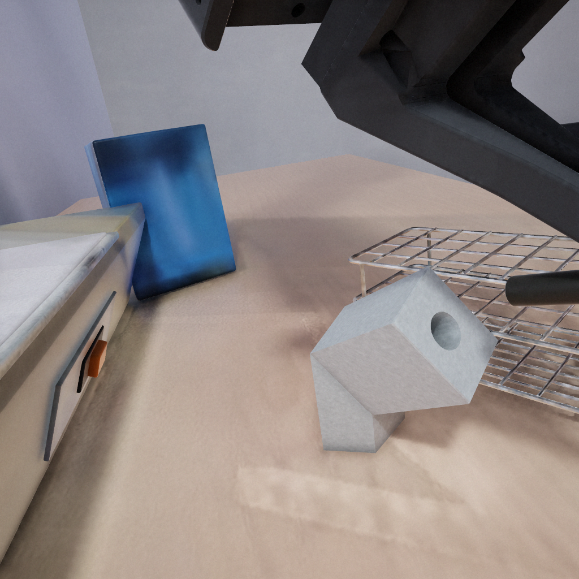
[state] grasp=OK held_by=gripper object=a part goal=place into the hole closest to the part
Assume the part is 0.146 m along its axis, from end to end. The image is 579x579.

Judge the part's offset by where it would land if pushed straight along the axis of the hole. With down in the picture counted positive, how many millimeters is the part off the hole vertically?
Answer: -5 mm
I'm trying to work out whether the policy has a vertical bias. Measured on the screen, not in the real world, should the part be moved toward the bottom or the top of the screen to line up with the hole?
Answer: Bottom
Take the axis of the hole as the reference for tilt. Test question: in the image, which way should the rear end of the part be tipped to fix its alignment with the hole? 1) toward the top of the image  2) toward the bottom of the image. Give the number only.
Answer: 1
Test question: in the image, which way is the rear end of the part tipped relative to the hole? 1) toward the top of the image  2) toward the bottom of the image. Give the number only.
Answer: 2
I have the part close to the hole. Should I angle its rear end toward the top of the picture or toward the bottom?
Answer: Top
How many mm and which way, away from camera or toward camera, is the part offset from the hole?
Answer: 3 mm toward the camera.
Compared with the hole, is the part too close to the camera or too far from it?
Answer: Too close
